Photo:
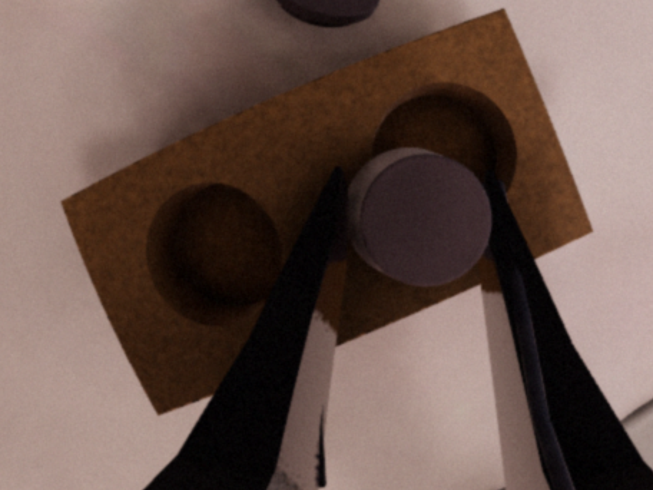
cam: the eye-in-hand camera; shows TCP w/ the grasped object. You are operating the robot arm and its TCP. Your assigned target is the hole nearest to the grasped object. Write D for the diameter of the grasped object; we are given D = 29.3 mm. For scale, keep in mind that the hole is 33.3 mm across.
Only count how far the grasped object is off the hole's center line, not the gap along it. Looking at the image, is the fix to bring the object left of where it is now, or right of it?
The fix is to bring it right.
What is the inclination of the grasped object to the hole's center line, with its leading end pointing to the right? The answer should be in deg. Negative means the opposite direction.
0
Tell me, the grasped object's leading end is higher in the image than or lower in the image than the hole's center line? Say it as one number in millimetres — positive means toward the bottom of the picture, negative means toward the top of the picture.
13
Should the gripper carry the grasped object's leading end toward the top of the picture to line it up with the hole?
Yes
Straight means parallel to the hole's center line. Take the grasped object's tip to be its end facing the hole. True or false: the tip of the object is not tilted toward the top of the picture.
True
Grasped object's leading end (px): (409, 213)
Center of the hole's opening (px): (445, 155)
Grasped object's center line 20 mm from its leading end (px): (418, 216)
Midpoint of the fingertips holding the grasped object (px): (413, 179)
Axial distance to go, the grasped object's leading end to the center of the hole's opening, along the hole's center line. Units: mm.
Can't tell exactly when looking along the axis: about 0 to 6 mm. A look from the side would settle it.
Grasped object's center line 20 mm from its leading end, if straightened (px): (417, 220)
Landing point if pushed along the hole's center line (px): (409, 212)
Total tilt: 2°
